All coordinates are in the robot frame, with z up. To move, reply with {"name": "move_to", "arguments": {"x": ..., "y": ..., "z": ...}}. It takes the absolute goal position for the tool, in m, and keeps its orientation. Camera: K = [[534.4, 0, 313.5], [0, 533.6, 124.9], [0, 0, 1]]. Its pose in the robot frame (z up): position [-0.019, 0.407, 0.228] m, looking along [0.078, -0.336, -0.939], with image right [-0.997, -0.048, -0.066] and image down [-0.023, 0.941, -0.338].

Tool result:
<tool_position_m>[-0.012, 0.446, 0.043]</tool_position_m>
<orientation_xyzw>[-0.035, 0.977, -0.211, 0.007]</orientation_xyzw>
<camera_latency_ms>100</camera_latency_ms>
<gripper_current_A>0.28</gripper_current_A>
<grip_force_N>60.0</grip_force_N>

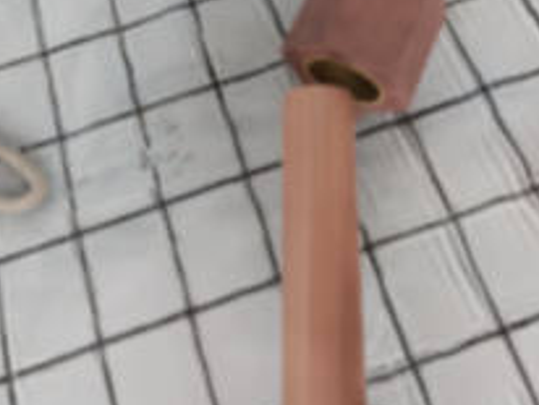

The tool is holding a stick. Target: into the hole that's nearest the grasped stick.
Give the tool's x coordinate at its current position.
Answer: -0.012 m
